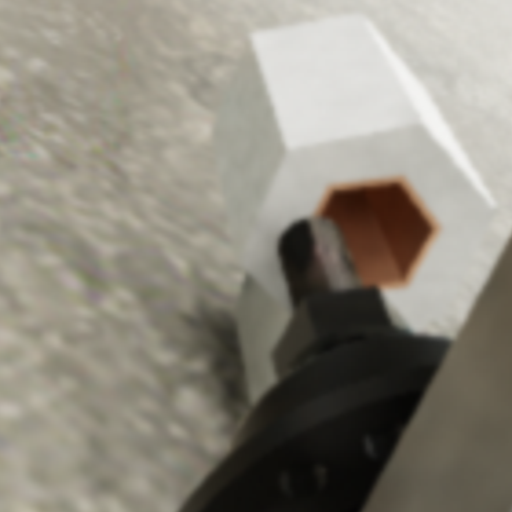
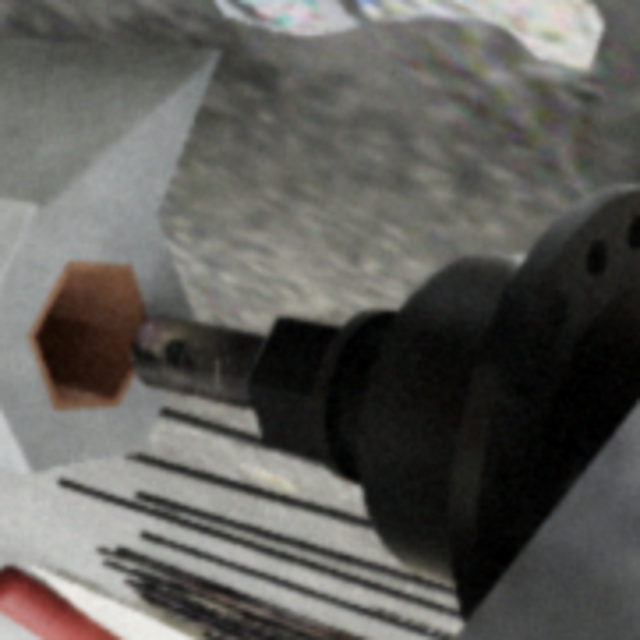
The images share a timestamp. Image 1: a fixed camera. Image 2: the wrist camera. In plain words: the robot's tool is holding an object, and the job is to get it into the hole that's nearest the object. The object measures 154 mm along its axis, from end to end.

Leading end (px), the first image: (309, 242)
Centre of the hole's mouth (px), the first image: (369, 237)
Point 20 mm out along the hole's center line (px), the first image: (408, 336)
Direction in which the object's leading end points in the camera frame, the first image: [-0.17, -0.40, 0.90]
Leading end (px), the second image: (152, 349)
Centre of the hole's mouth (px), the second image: (93, 336)
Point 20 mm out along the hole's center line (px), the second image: (240, 368)
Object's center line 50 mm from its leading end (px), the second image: (569, 439)
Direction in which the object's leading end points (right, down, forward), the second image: [-0.77, -0.18, 0.61]
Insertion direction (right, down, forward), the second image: [-0.78, -0.18, 0.60]
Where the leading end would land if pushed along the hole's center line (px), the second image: (142, 347)
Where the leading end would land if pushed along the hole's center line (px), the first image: (307, 235)

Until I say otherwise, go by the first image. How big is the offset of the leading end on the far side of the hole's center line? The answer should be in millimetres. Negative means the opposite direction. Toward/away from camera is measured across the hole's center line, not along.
-2.9
